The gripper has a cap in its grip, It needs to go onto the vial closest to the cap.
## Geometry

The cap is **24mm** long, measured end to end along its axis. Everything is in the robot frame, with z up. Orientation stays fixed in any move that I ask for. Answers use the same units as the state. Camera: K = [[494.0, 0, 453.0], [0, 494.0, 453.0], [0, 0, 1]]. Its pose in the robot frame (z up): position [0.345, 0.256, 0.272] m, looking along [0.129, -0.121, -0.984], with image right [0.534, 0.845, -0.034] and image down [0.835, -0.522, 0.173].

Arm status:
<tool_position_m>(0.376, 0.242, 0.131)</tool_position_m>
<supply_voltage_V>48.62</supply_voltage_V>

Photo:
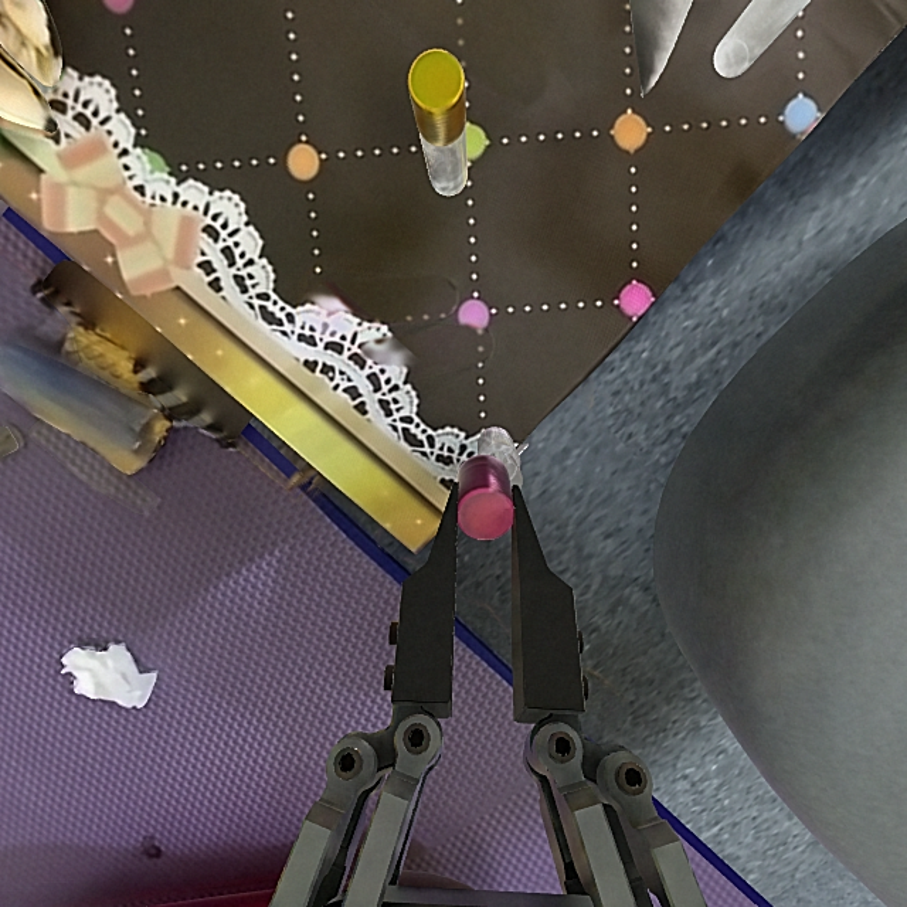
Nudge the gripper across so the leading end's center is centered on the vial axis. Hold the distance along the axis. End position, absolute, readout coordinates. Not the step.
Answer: (0.381, 0.247, 0.131)
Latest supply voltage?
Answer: 48.62 V
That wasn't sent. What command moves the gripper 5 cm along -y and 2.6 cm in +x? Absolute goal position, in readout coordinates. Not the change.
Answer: (0.402, 0.192, 0.131)
